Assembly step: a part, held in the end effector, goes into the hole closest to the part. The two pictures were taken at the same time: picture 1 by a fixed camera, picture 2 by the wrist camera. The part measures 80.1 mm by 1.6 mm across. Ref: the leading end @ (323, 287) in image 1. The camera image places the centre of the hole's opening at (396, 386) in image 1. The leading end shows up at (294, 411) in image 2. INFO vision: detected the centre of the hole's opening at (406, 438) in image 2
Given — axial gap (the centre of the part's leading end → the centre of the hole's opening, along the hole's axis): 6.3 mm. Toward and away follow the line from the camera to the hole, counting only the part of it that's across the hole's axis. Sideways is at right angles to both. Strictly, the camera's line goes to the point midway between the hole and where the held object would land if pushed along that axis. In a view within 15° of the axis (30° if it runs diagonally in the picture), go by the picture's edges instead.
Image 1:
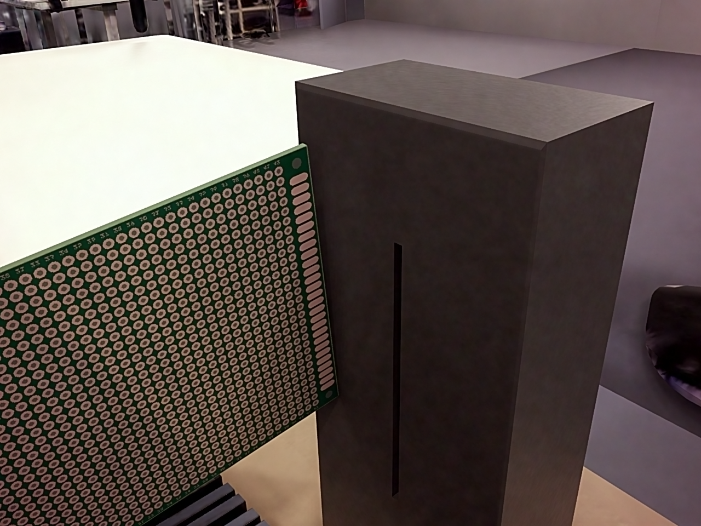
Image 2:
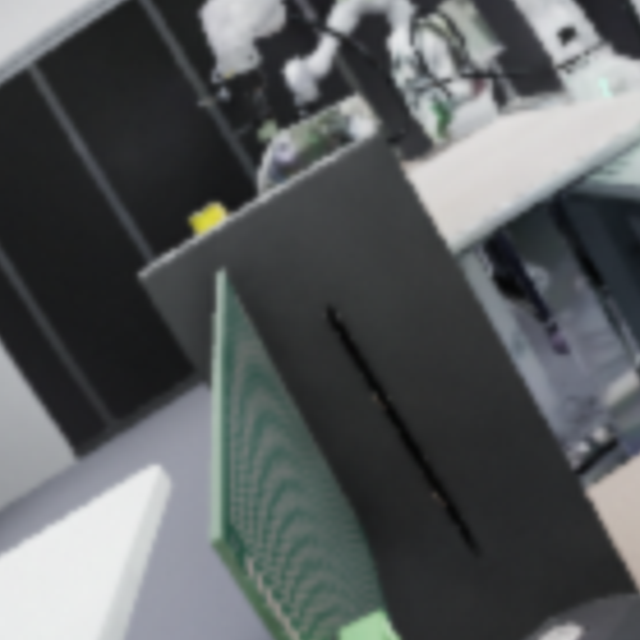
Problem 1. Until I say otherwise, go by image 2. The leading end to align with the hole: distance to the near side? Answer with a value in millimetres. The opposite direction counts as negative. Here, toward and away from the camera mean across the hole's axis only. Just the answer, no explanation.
-20.0

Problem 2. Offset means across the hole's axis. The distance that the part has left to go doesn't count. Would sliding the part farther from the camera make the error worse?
No

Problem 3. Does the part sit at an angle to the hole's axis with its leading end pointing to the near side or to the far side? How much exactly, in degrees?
near side, 8 degrees

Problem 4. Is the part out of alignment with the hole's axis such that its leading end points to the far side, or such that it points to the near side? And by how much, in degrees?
near side, 8 degrees

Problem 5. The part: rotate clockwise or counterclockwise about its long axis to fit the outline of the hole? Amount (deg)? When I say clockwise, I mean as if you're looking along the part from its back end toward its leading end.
counterclockwise, 5 degrees

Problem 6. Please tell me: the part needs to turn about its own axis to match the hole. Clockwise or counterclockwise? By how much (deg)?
counterclockwise, 5 degrees

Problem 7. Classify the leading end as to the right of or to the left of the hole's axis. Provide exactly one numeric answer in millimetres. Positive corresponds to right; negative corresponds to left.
-23.5

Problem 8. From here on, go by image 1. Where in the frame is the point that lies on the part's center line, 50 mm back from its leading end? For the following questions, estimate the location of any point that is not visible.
(140, 387)

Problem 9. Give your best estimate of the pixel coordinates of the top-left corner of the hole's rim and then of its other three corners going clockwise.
(394, 242), (402, 245), (398, 502), (392, 497)

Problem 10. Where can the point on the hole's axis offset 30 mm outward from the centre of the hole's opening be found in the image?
(303, 443)

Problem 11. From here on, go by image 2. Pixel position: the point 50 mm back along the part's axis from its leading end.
(313, 509)

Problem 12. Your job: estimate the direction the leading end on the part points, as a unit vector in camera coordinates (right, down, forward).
[-0.15, -0.27, 0.95]

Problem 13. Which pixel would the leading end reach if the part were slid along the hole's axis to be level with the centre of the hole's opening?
(293, 405)

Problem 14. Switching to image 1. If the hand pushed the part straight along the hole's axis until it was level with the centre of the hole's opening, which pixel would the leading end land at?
(342, 279)
